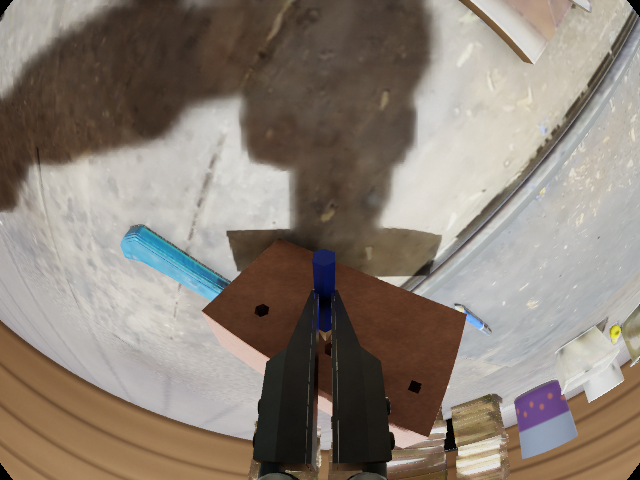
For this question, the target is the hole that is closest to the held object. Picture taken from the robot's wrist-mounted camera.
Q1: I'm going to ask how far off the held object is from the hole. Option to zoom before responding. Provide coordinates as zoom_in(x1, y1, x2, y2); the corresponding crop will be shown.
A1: zoom_in(290, 280, 390, 380)
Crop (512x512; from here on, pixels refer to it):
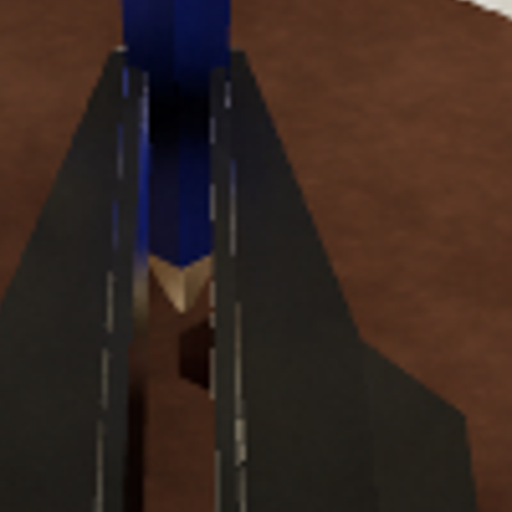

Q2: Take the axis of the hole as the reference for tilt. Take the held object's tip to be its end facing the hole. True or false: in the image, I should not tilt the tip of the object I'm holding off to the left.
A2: False

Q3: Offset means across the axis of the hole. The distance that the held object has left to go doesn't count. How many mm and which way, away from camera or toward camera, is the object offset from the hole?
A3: 2.2 mm toward the camera.

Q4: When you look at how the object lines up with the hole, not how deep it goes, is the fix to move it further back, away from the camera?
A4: Yes
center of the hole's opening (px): (218, 353)
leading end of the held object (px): (183, 307)
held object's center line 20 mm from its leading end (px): (180, 183)
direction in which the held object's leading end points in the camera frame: [0.03, 0.77, 0.64]
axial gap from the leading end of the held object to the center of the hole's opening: 13.8 mm
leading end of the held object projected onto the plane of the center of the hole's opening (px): (181, 372)
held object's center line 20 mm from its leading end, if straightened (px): (187, 186)
